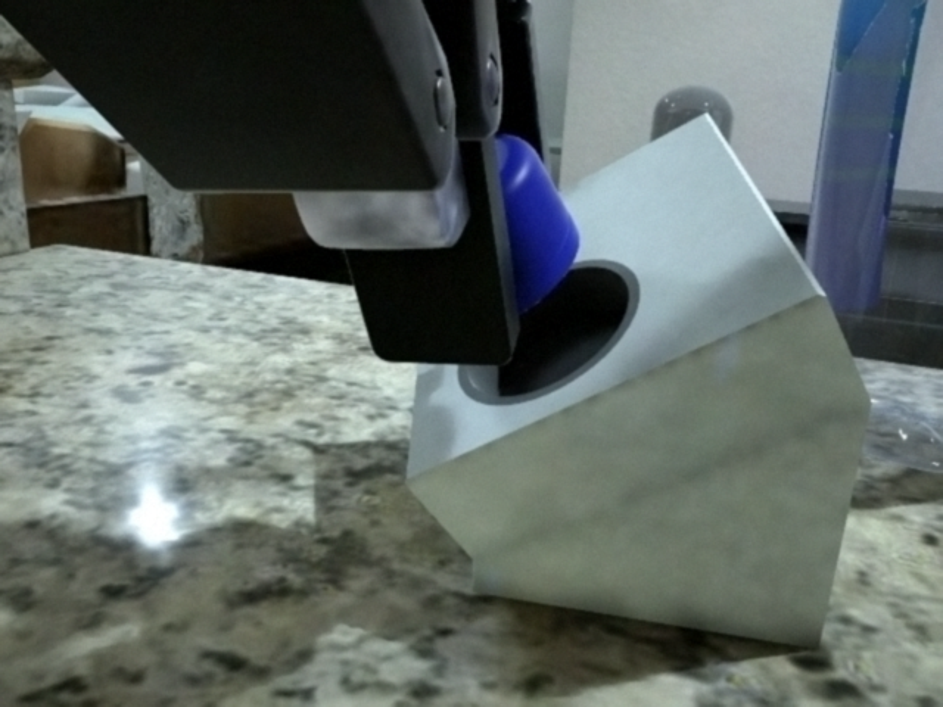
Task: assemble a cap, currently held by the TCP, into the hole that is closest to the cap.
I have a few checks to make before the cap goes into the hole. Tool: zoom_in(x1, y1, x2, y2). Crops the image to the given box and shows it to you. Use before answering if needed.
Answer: zoom_in(370, 90, 740, 460)
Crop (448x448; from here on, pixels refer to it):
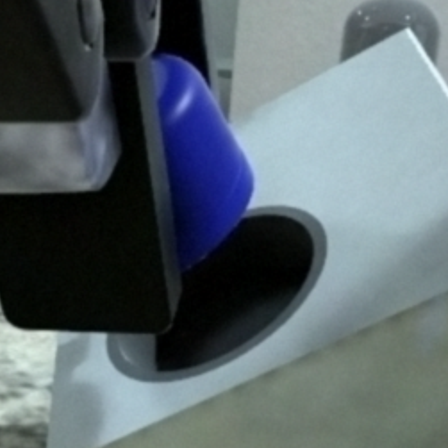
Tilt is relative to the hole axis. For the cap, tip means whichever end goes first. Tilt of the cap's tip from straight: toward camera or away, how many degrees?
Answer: Away, 3°
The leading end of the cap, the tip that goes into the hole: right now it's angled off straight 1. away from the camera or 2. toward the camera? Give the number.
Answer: 1
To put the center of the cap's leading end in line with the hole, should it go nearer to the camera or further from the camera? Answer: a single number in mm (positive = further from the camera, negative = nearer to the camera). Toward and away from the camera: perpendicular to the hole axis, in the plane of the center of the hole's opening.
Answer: 1.0
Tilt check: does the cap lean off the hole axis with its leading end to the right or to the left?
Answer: left
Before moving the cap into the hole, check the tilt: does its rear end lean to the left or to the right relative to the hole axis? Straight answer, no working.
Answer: right
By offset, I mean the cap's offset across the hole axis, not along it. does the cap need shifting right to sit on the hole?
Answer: yes
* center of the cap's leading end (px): (150, 222)
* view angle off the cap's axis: 61 degrees
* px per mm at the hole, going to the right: 6.9
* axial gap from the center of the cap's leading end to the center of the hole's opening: 14.9 mm
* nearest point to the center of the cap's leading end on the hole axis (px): (160, 212)
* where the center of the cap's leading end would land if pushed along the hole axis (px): (203, 299)
